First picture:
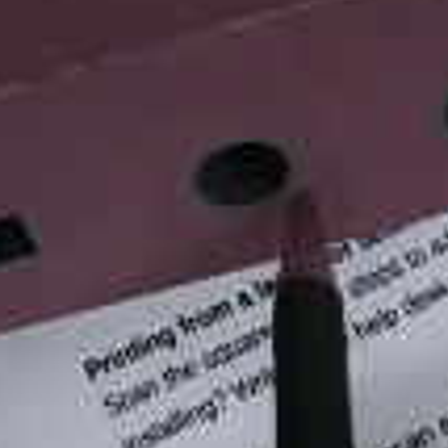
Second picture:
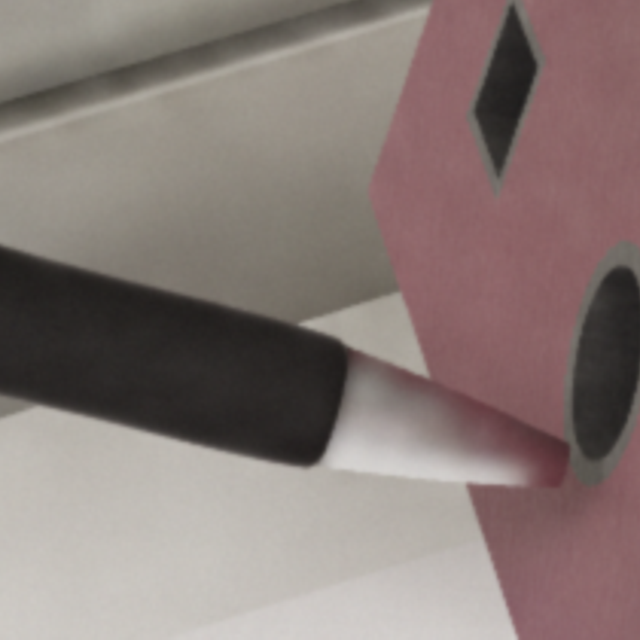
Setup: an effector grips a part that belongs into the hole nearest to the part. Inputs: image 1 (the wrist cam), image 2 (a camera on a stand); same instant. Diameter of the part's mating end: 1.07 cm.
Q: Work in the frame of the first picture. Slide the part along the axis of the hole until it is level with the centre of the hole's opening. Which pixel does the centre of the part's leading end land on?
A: (297, 179)
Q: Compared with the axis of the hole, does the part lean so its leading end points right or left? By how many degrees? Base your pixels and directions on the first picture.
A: 10.3° right
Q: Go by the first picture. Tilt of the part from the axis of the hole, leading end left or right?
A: Right
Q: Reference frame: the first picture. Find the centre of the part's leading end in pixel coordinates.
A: (302, 197)
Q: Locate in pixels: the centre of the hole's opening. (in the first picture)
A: (242, 175)
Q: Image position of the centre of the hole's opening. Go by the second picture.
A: (607, 363)
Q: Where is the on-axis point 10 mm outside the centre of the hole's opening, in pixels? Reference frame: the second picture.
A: (483, 343)
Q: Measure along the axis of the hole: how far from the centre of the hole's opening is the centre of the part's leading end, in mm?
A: 3.8 mm
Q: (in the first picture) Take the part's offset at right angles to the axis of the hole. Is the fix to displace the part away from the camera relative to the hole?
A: No
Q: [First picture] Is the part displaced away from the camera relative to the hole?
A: Yes
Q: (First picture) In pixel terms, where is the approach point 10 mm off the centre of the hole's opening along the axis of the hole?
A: (254, 225)
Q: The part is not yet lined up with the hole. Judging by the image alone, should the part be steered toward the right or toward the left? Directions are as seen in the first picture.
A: Toward the left
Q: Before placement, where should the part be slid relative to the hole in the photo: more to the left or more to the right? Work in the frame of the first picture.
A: It should be slid more to the left.
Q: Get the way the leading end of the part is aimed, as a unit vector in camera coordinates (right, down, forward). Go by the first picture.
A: [-0.04, -0.76, 0.64]
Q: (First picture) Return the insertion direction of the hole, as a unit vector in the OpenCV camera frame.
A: [-0.21, -0.73, 0.65]
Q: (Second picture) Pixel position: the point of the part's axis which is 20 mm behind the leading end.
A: (307, 399)
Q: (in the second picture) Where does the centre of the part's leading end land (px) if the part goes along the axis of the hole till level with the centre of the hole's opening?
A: (611, 473)
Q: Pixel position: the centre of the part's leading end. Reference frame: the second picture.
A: (563, 465)
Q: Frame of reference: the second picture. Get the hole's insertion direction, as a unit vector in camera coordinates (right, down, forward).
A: [0.96, 0.16, 0.25]
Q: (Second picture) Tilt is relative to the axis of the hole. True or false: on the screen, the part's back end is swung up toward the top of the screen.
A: True
